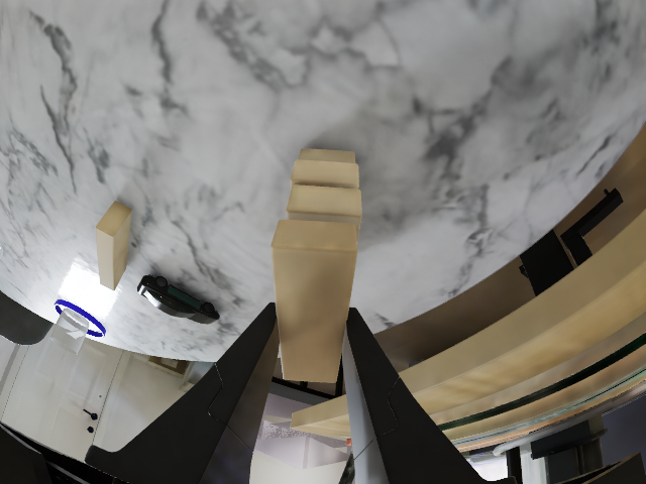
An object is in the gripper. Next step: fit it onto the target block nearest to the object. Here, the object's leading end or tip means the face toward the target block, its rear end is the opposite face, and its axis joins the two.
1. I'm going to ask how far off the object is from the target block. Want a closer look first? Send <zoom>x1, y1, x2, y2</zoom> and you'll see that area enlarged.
<zoom>170, 130, 450, 410</zoom>
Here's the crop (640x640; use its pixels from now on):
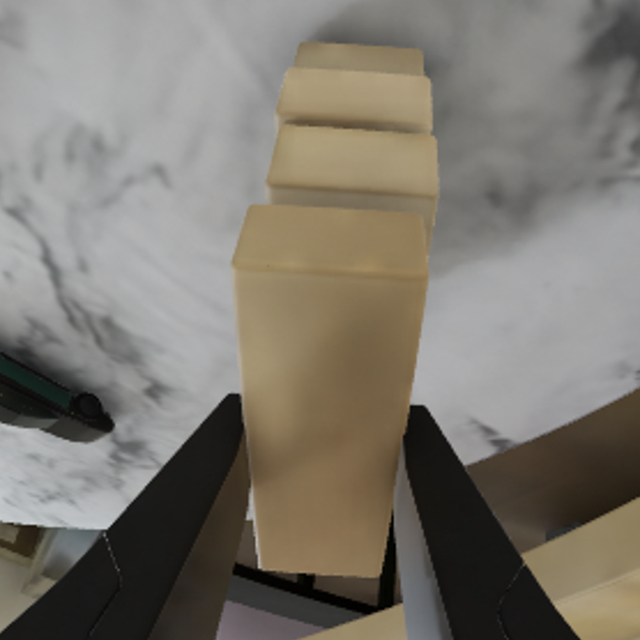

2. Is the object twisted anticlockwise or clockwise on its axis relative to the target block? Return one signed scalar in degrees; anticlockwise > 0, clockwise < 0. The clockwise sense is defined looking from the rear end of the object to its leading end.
-0.1

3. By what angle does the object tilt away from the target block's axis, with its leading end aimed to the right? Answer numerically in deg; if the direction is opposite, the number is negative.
-1.1

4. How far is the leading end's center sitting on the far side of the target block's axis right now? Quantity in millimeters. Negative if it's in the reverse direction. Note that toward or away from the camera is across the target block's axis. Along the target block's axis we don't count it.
-2.8

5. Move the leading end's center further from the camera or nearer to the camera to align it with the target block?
Further

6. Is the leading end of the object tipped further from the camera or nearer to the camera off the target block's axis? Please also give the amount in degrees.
Further, 11.0°
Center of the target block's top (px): [344, 344]
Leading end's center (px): [328, 395]
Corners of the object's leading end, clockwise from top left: [247, 200], [424, 210], [381, 518], [266, 511]
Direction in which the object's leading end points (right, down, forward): [0.03, -0.58, 0.82]
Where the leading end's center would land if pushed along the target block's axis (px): [334, 334]
